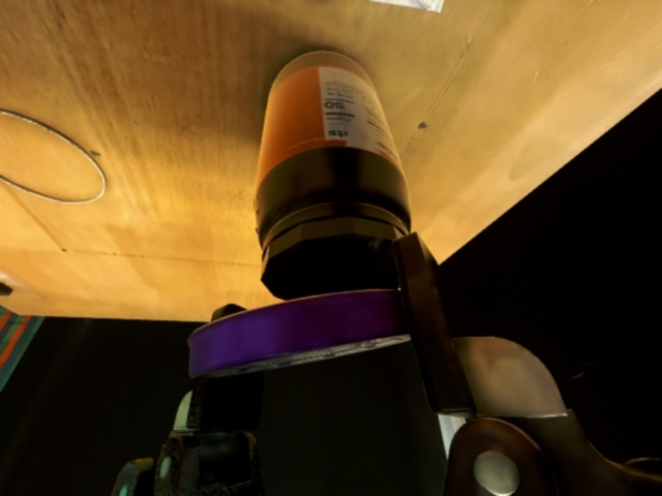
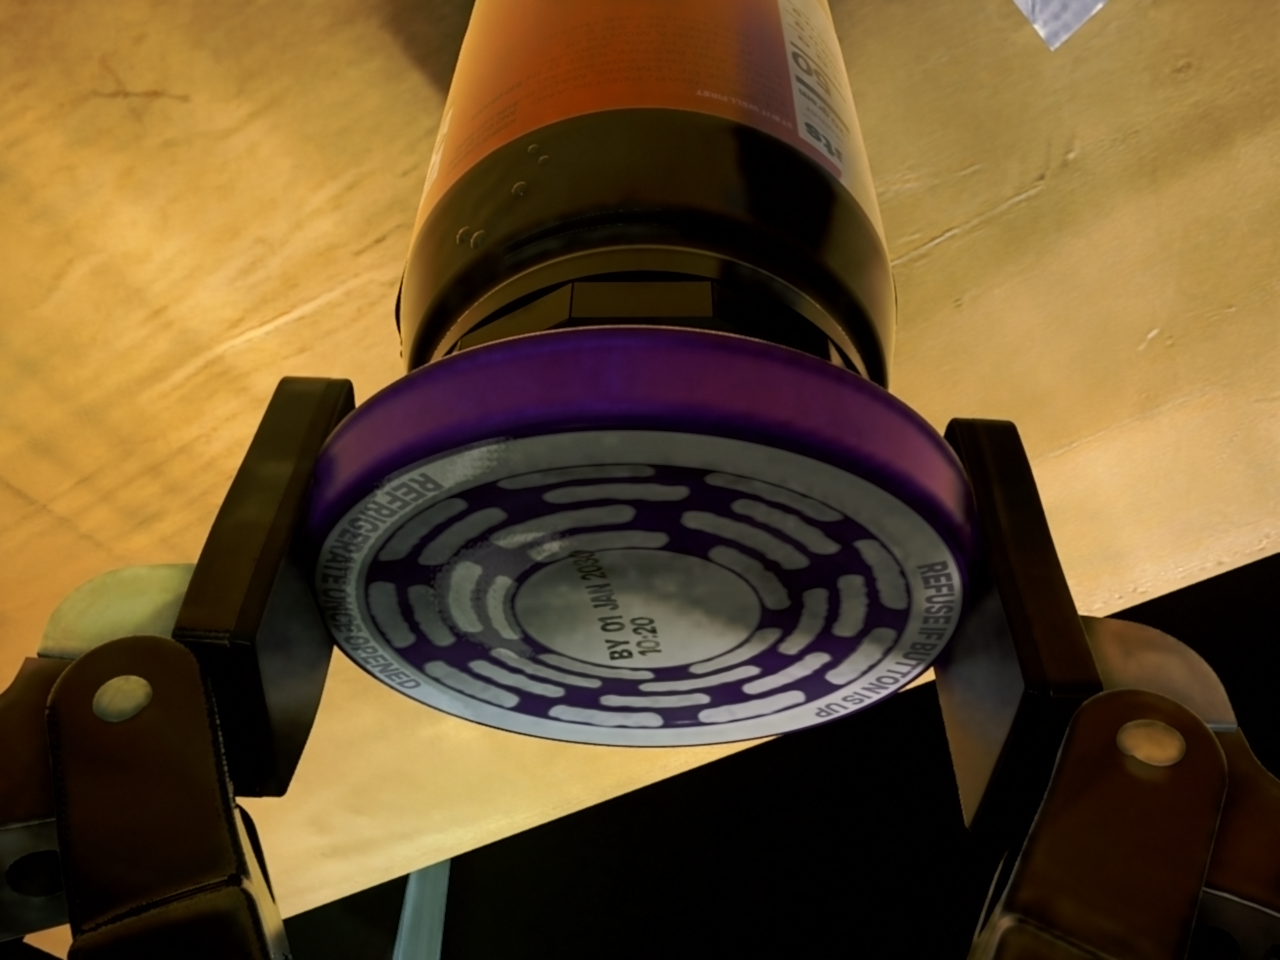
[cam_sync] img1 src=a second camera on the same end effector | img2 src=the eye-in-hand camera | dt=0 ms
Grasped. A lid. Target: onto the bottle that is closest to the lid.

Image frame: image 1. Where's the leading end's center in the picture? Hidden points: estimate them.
(313, 324)

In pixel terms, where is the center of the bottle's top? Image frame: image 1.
(339, 280)

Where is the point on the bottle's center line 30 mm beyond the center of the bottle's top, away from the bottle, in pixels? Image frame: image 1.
(347, 362)

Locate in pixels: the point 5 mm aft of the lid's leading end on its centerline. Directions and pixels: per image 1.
(315, 341)

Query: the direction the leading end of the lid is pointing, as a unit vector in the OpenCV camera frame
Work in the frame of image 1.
[-0.18, -0.89, 0.42]

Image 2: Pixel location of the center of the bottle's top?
(646, 507)

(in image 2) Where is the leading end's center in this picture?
(639, 541)

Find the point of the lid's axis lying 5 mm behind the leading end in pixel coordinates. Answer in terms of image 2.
(638, 584)

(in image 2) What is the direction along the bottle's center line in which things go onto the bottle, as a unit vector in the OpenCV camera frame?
[0.01, -0.69, 0.72]

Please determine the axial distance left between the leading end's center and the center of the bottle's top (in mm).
20.7 mm

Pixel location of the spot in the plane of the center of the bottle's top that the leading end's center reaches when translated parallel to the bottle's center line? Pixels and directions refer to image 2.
(640, 410)

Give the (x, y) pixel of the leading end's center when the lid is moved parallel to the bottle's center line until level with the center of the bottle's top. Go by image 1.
(311, 266)

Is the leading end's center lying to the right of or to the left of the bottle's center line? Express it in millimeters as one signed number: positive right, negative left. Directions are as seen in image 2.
-0.8

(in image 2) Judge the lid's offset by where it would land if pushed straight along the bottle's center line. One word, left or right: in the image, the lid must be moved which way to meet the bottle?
right

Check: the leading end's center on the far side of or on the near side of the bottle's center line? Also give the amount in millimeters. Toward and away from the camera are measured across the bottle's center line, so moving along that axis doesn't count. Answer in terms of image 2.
near side, 15.8 mm

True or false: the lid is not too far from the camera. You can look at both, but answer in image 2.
True

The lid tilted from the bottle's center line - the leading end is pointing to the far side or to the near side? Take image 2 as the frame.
near side

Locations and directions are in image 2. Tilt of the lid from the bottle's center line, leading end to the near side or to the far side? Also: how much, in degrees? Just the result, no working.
near side, 11.2°

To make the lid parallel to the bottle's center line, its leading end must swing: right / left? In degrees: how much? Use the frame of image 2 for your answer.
left, 0.8°
